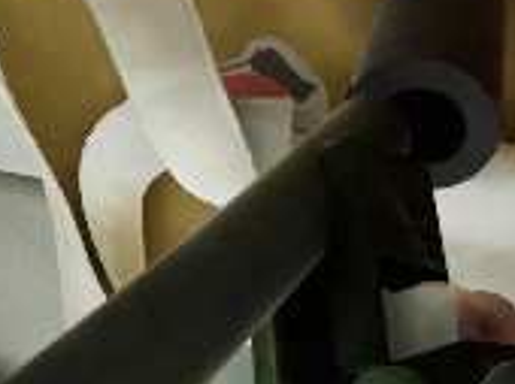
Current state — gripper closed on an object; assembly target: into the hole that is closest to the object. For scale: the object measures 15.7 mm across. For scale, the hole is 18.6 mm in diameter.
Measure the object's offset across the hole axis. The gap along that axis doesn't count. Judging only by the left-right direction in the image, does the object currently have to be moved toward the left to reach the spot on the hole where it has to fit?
No

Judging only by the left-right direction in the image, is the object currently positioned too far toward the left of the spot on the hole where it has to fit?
Yes

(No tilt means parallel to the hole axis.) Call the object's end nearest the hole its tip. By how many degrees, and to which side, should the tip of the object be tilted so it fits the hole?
13° to the left

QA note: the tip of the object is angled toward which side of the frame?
Right

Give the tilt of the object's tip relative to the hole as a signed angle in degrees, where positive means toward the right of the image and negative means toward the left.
+13°

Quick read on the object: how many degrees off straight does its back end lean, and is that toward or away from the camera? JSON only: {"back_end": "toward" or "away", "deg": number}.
{"back_end": "toward", "deg": 7}

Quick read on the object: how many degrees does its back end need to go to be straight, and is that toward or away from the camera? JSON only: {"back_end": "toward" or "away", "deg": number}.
{"back_end": "away", "deg": 7}

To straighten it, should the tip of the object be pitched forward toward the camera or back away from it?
The tip should be pitched forward toward the camera.
